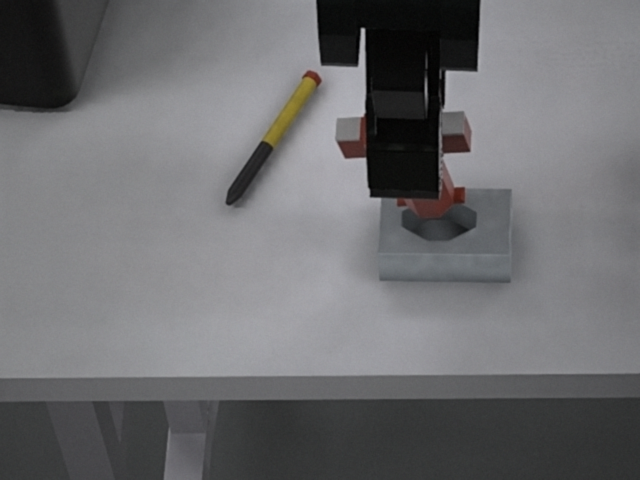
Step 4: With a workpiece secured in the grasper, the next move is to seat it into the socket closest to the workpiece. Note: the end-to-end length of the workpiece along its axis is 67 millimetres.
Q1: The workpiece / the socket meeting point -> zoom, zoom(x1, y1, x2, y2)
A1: zoom(340, 140, 510, 310)
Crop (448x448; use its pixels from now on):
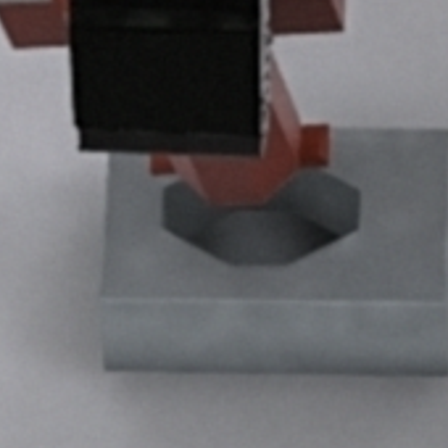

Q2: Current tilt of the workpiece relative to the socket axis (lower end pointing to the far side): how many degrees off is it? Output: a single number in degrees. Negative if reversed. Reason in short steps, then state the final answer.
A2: Lower end at (242, 155)
10 mm back along its center line: (230, 128)
If it were straight, that would be at (240, 116)
The difference has a component of 9.6 px to the near side
At about 4.89 px/mm, that's 9.6 / 4.89 = 2.0 mm
Its top leans asin(2.0 / 10) = 12° that way, so its lower end points to the far side
=> 12

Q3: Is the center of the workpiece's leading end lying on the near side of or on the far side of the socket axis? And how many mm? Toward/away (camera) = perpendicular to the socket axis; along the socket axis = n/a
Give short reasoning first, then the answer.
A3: Lower end at (242, 155), socket at (260, 209)
Gap along the axis ≈ 10.9 mm
Pushed straight in, it lands at (245, 197)
Its miss has a component of 12.6 px to the far side
Scale that way ≈ 4.86 px/mm
Offset = 12.6 / 4.86 = 2.6 mm
=> 2.6 mm to the far side

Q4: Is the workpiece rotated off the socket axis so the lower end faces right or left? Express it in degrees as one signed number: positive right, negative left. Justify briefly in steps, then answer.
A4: Lower end at (242, 155)
10 mm back along its center line: (230, 128)
If it were straight, that would be at (240, 116)
The difference has a component of 10.5 px left
At about 6.28 px/mm, that's 10.5 / 6.28 = 1.7 mm
Its top leans asin(1.7 / 10) = 10° that way, so its lower end points right
=> 10
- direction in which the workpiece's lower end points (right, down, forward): [0.24, 0.42, 0.87]
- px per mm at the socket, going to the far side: 4.9
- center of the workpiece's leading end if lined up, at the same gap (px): (258, 167)
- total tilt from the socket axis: 15°
